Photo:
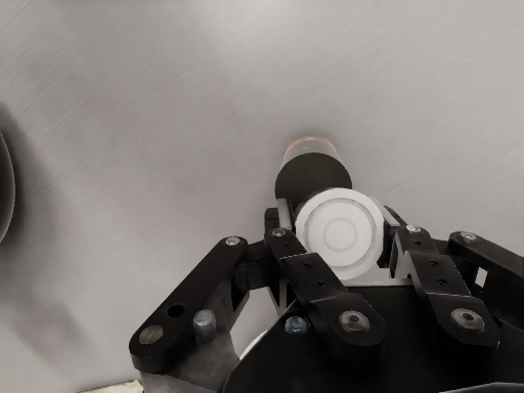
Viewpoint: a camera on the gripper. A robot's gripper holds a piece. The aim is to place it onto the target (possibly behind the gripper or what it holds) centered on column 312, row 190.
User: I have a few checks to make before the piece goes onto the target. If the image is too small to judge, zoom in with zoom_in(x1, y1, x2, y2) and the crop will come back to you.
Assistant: zoom_in(230, 130, 440, 340)
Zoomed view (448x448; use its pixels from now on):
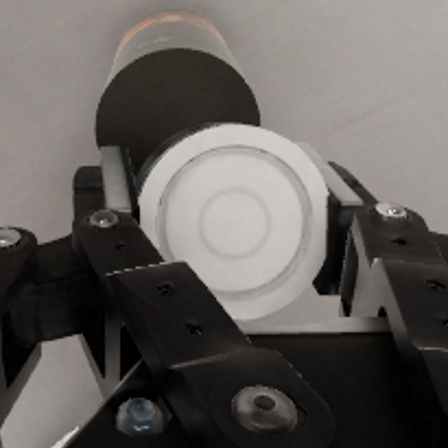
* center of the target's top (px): (176, 129)
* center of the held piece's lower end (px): (219, 213)
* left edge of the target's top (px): (95, 140)
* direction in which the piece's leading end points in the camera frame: [-0.02, -0.07, 1.00]
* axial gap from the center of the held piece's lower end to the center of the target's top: 20.0 mm
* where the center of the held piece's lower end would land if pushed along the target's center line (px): (212, 180)
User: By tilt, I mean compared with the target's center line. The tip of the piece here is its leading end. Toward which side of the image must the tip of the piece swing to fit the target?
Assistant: Right
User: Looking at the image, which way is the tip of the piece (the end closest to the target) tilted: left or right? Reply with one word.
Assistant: left
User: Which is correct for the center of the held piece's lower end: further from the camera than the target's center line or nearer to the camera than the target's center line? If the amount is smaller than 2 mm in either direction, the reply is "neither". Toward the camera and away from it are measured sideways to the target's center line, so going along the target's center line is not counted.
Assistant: further
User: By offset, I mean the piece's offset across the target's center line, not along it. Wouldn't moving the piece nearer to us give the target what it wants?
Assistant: Yes
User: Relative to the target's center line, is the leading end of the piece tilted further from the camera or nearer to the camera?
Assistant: further
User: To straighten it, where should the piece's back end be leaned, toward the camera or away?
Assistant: It should be leaned away from the camera.
